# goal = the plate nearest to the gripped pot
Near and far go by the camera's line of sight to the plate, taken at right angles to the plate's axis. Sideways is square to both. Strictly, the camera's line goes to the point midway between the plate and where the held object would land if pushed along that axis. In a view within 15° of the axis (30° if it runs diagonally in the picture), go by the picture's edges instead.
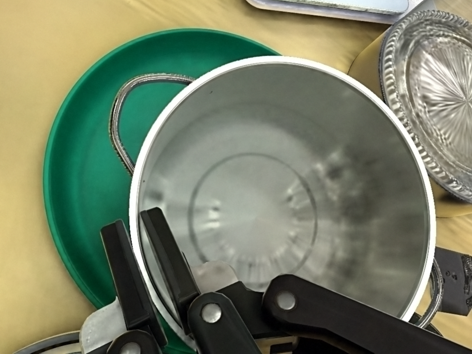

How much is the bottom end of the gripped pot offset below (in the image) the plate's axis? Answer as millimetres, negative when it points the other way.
25
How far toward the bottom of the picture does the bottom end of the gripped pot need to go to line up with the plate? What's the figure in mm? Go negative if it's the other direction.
-25
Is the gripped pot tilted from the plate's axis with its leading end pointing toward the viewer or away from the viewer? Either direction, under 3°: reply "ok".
away
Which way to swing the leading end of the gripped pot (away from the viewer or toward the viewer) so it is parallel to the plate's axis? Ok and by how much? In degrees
9° toward
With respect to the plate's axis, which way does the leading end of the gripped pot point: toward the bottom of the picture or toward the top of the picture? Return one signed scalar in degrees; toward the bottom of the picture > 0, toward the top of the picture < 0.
-1
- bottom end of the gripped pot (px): (255, 217)
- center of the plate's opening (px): (234, 174)
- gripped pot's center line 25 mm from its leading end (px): (271, 213)
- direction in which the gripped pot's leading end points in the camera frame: [-0.25, 0.19, 0.95]
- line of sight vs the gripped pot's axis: 18°
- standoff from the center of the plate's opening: 8 mm
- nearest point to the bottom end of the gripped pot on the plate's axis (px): (239, 170)
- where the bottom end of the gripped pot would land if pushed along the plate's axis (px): (249, 220)
